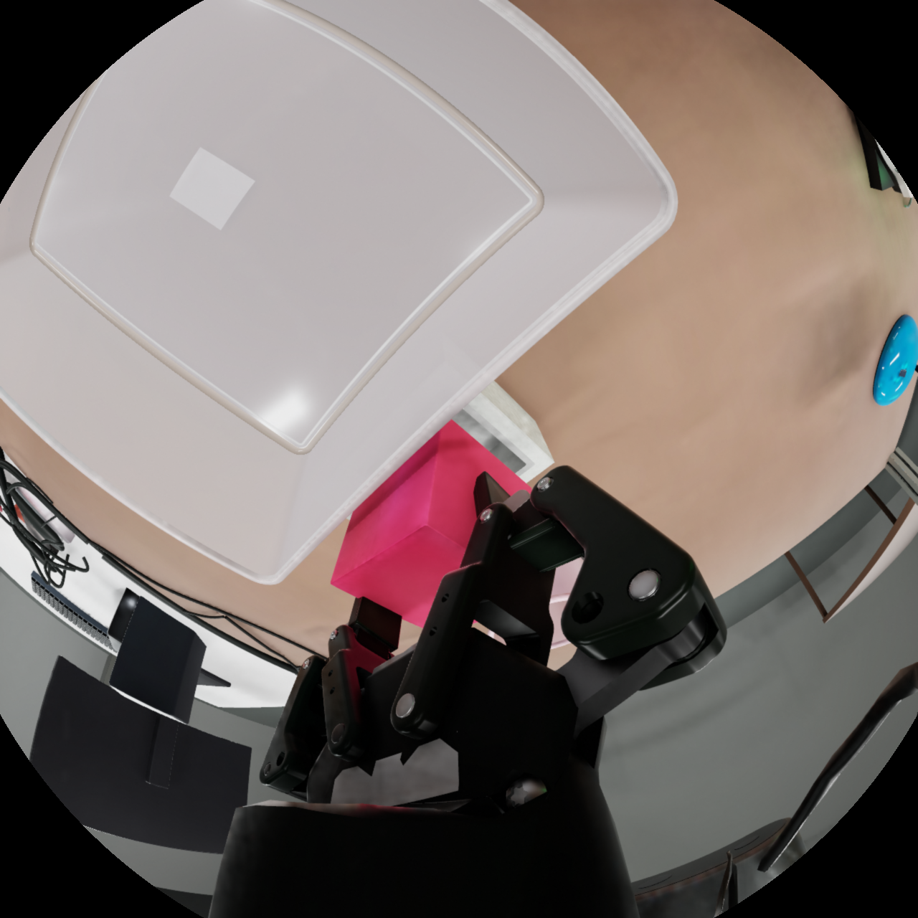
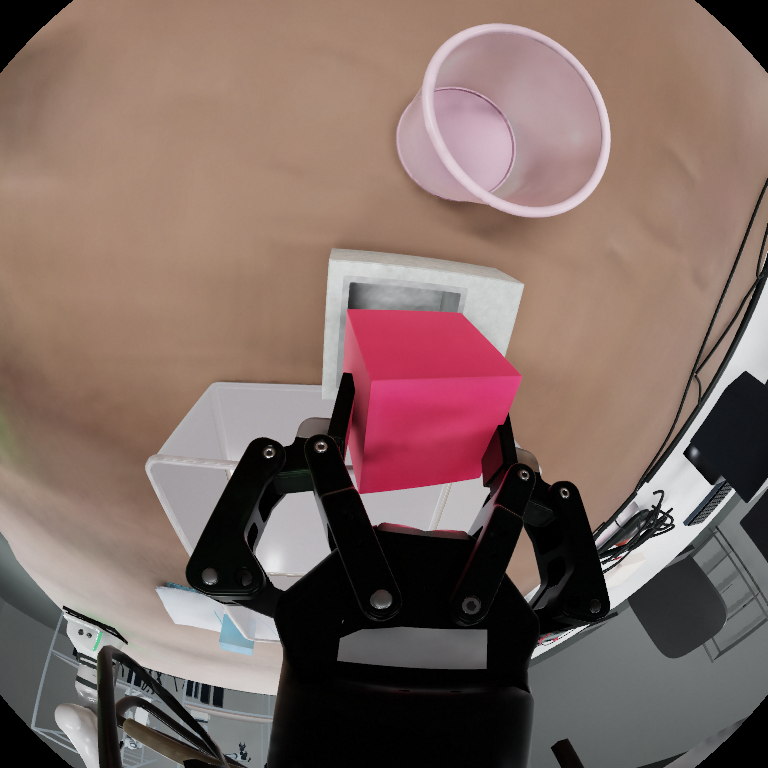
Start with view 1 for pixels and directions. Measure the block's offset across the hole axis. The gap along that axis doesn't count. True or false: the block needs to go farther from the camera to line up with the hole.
True

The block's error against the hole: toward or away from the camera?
Toward

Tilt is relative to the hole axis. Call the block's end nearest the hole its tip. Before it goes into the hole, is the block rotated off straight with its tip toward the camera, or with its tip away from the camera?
It's rotated with its tip toward the camera.

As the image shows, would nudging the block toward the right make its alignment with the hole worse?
No

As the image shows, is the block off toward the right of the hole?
No

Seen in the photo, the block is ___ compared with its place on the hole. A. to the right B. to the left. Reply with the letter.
B

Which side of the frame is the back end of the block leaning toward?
Left

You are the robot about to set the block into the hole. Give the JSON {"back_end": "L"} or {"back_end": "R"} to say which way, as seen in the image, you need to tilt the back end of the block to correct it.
{"back_end": "R"}
